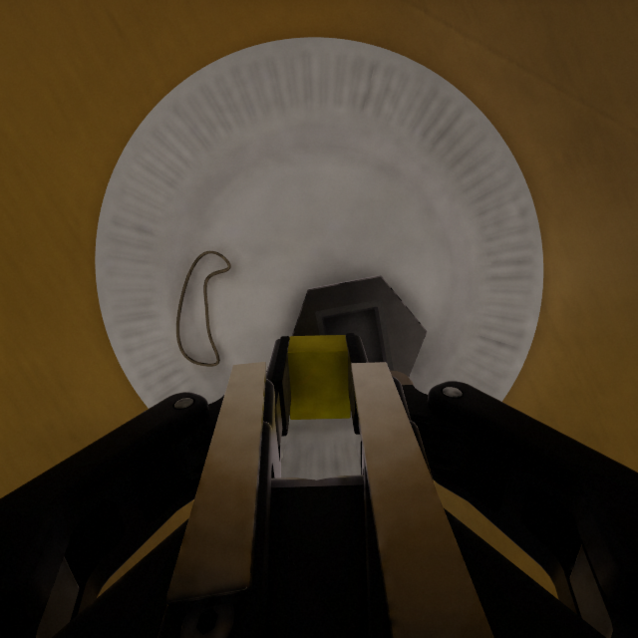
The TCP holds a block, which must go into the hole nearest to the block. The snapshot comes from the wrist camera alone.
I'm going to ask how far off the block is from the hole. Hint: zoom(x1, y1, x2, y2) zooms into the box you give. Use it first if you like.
zoom(180, 210, 430, 460)
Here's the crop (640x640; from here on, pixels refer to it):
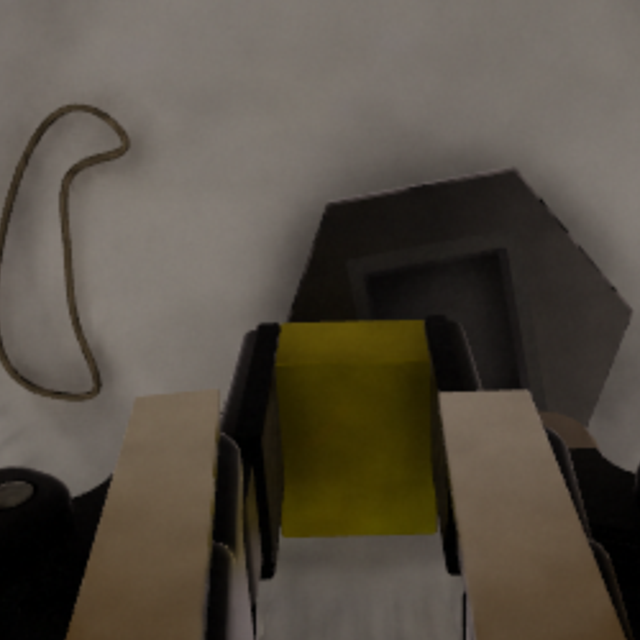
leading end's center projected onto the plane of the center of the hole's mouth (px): (355, 381)

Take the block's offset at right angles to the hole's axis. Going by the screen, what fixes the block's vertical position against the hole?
Bring it higher

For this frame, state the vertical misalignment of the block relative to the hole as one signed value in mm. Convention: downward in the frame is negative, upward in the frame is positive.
-7 mm
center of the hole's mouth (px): (449, 345)
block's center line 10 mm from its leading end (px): (356, 430)
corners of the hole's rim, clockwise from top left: (362, 273), (506, 246), (534, 415), (394, 442)

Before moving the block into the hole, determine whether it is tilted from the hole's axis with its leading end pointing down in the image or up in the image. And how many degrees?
12 degrees up
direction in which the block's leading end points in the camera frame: [-0.01, -0.33, 0.94]

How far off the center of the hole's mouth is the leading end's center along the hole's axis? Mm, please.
Unclear when looking along the axis: roughly 10 to 26 mm. A look from the side would help.
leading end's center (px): (356, 402)

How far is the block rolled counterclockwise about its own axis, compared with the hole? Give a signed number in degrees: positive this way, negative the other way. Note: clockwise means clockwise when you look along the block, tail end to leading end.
-9

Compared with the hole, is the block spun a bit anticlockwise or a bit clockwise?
clockwise
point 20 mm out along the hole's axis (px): (464, 369)
